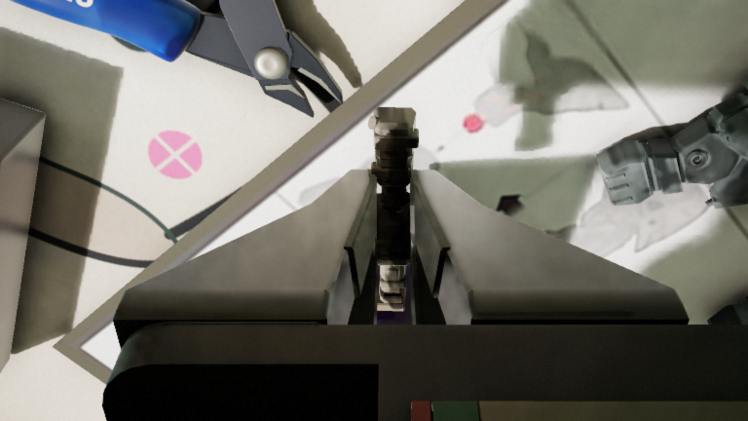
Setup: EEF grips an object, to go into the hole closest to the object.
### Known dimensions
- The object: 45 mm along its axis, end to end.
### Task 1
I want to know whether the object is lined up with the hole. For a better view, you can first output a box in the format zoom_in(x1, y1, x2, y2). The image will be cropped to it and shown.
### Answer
zoom_in(300, 170, 500, 370)
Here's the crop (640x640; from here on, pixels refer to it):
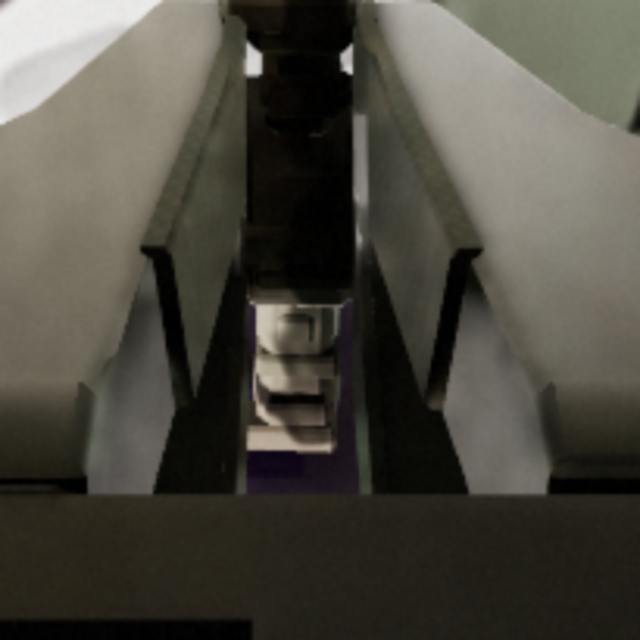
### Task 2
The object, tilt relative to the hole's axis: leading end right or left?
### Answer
Left
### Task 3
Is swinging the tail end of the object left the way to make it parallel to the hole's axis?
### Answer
Yes
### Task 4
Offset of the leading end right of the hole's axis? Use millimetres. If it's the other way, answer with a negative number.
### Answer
2.4
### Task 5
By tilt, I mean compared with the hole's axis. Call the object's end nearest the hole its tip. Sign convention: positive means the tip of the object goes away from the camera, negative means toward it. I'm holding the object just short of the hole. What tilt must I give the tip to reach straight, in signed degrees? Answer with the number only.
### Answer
13
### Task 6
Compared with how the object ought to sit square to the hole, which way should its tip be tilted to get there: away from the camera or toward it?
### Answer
Away from the camera
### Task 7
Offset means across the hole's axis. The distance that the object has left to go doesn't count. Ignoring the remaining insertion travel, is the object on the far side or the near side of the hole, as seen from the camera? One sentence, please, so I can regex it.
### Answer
It is on the near side.
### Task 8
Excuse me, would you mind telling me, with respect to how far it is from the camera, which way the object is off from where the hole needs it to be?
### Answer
Too near the camera
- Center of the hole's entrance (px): (254, 433)
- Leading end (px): (289, 420)
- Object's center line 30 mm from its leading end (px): (293, 46)
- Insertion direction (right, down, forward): [0.07, 0.65, 0.76]
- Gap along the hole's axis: 2.1 mm
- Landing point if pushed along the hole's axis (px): (291, 437)
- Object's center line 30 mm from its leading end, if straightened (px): (261, 127)
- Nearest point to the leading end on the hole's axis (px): (252, 416)
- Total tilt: 14 degrees
